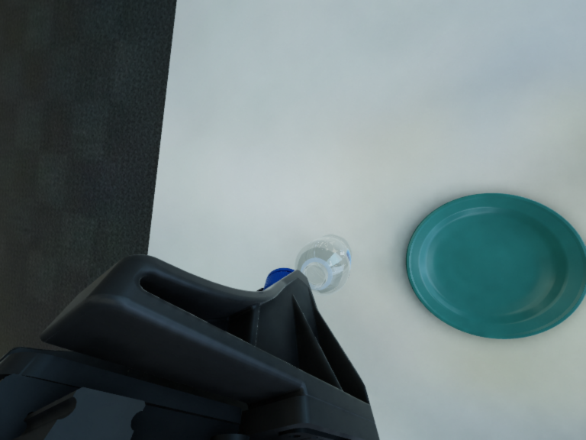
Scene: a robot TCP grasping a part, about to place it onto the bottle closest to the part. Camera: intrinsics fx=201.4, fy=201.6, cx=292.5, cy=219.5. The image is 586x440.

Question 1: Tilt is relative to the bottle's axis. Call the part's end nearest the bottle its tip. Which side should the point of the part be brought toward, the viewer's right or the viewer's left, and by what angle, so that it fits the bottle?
The viewer's right, 10°

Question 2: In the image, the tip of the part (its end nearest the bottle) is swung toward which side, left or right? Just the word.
left

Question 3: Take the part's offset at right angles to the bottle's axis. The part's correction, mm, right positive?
11.1 mm

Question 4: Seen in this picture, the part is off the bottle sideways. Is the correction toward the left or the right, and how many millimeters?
Toward the right, 11.1 mm

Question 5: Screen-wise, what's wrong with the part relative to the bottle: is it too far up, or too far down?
It's too far up on the screen.

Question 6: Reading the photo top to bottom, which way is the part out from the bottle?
Toward the top

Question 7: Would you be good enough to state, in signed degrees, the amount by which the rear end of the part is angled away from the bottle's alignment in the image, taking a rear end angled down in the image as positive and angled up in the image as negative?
+24°

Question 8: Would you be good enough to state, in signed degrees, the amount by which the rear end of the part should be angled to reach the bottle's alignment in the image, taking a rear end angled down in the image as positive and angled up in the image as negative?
-24°
